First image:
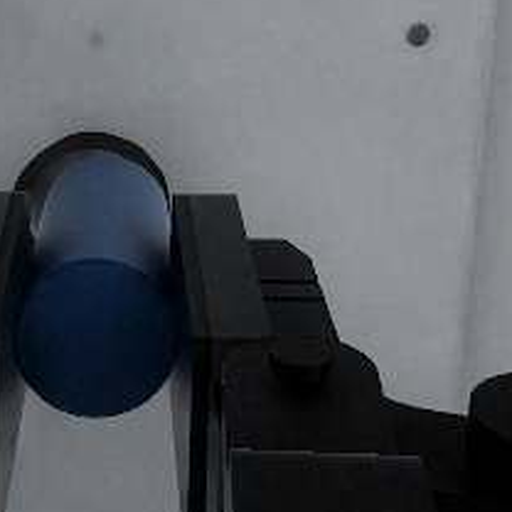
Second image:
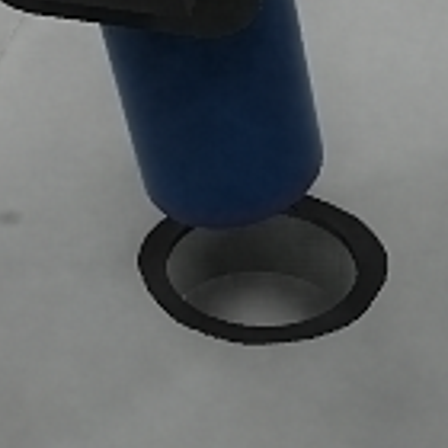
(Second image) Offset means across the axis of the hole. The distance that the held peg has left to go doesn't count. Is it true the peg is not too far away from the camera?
No
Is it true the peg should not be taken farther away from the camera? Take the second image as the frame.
Yes
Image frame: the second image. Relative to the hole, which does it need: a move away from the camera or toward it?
toward
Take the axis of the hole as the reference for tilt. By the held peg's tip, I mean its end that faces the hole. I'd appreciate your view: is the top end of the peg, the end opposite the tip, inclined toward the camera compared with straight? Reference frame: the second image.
Yes
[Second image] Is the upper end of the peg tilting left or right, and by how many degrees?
Left, 10.2 degrees
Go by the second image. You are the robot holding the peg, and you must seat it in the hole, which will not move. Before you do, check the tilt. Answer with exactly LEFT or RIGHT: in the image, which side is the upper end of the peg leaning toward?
LEFT
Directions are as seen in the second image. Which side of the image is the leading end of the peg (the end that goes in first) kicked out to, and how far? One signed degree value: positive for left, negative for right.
-10.2°
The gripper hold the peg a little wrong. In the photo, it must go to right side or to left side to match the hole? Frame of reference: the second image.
Right side
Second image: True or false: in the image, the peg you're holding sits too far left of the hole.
True
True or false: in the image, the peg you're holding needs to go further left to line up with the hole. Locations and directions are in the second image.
False
